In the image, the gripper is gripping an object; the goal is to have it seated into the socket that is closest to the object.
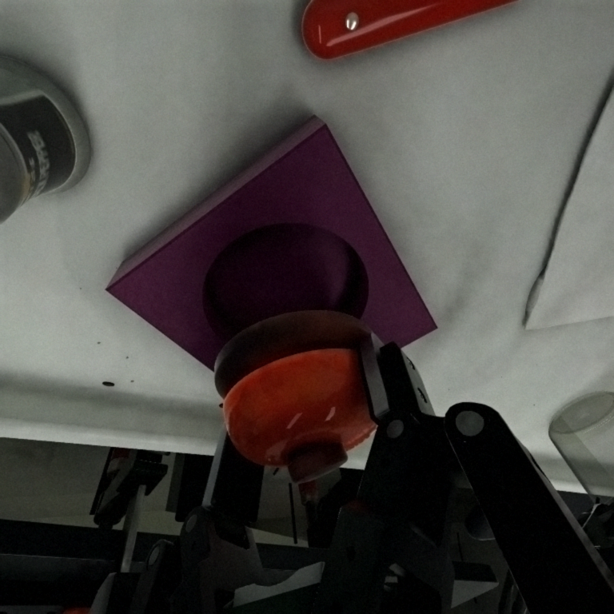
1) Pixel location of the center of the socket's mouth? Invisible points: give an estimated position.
(288, 301)
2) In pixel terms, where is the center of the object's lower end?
(298, 363)
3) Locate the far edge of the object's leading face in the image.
(304, 399)
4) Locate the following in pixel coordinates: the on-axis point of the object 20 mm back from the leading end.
(306, 405)
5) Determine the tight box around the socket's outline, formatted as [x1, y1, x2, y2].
[202, 223, 368, 361]
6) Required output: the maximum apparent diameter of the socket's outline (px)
167
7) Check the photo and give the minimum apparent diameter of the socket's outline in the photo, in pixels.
137
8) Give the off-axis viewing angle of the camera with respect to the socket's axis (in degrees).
35
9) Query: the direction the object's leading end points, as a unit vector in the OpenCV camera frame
[-0.19, -0.74, 0.65]
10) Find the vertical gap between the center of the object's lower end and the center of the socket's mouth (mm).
19
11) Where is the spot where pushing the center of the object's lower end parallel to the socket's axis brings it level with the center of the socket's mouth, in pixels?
(293, 335)
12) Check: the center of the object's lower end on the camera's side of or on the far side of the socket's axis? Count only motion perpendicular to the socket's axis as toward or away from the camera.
Far side
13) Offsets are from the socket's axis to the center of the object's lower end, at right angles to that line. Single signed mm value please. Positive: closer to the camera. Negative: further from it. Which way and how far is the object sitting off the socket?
-20
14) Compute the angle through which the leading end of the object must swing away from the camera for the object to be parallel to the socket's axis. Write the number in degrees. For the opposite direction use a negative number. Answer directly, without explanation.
13
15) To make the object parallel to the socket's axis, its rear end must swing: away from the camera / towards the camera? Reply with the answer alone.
Towards
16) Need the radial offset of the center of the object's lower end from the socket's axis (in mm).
20
